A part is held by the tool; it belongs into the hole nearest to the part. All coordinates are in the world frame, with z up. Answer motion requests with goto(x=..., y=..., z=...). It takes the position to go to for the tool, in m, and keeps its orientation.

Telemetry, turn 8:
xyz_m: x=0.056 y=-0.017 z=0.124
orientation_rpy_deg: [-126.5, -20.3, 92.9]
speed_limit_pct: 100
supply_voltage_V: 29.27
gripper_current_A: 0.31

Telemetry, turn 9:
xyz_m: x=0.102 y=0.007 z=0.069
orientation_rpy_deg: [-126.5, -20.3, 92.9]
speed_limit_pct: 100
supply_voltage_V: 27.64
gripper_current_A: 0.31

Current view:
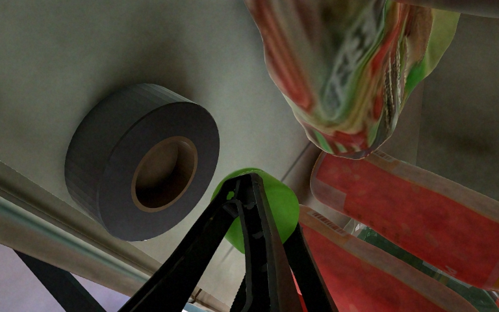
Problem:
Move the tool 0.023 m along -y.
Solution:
goto(x=0.102, y=-0.016, z=0.069)
